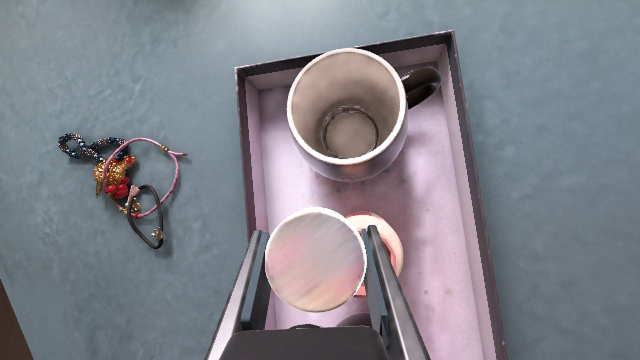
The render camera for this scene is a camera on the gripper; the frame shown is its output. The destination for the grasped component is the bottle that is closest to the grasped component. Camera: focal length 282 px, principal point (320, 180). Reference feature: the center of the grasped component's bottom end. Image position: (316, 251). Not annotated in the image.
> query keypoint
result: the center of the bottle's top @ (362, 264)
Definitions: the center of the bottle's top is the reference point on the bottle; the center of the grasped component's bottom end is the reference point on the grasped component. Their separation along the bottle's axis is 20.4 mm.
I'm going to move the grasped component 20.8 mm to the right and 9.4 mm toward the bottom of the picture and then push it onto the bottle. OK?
Not yet. Tilt the grasped component's tail end 9 degrees to the left, pivoting on its leading end. Then make that move, and slide it straight on.
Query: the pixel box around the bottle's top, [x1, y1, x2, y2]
[329, 230, 396, 298]
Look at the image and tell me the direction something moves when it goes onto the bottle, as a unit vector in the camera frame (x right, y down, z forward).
[0.16, 0.07, 0.98]
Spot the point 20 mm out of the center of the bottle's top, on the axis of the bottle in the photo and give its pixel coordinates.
(361, 273)
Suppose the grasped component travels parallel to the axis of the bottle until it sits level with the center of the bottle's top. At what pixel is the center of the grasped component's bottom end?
(322, 244)
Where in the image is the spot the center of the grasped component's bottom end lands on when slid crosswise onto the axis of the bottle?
(361, 274)
